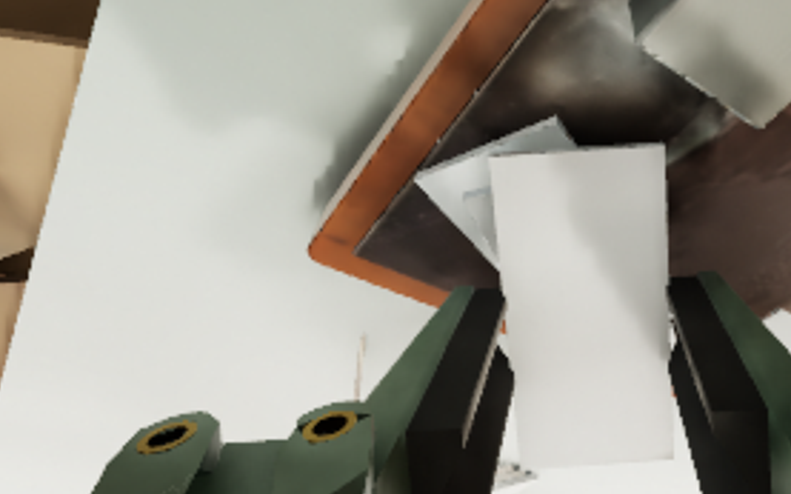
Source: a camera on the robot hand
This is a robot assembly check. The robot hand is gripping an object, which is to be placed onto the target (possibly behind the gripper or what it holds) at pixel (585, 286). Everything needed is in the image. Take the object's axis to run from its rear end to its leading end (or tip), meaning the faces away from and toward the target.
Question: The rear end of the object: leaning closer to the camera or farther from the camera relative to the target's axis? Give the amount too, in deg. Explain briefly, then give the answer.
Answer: If it were straight, the object would be seen about 56° from end-on
It's seen about 33° from end-on
Its rear end leans 56 - 33 = 23° closer to the camera, so its leading end points farther from the camera
=> 23° closer
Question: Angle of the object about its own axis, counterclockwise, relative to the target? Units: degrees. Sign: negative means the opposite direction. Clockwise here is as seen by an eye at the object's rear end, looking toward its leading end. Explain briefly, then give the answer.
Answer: Across its leading end, its midline runs from [506, 318] to [668, 307]
Matched to the target, that would run from [510, 333] to [665, 292]
So it's rolled about 12° clockwise
=> -12
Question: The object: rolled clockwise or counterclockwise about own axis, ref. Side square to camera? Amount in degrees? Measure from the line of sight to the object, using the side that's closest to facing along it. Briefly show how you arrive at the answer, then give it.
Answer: Across its leading end, its midline runs from [506, 318] to [668, 307]
Square to the camera, that would run from [506, 316] to [668, 309]
So it's rolled about 2° counterclockwise
=> 2° counterclockwise
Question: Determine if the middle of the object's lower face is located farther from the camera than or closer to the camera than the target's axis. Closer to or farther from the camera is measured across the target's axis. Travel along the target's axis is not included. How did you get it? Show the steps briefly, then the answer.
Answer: Leading end at [587, 312], target at [585, 286]
Gap along the axis ≈ 15.9 mm
Pushed straight on, it lands at [585, 254]
Its miss has a component of 32.3 px closer to the camera
Scale that way ≈ 2.6 px/mm
Offset = 32.3 / 2.6 = 12.4 mm
=> Closer
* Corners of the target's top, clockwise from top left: [460, 198], [620, 163], [680, 353], [560, 374]
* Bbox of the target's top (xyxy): [460, 163, 680, 374]
